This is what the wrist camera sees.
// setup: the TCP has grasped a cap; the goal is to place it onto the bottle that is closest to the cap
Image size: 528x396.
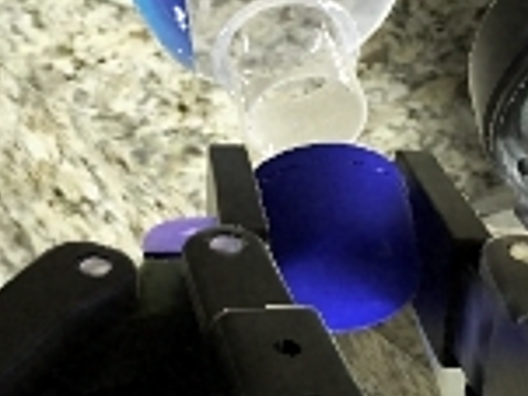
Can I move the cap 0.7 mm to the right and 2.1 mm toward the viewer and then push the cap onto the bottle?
Not yet. Tilt the cap's rear end 5.6 degrees to the right and 3.6 degrees toward the viewer, pivoting on its leading end. Then make that move, and slide it straight on.
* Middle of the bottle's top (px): (304, 119)
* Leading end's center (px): (321, 195)
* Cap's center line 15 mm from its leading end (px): (332, 268)
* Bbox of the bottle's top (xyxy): [241, 71, 367, 164]
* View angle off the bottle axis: 44.3 degrees
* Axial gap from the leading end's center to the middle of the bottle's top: 18.0 mm
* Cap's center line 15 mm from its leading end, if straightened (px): (340, 263)
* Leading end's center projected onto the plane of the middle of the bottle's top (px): (302, 127)
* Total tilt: 6.7 degrees
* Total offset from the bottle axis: 2.2 mm
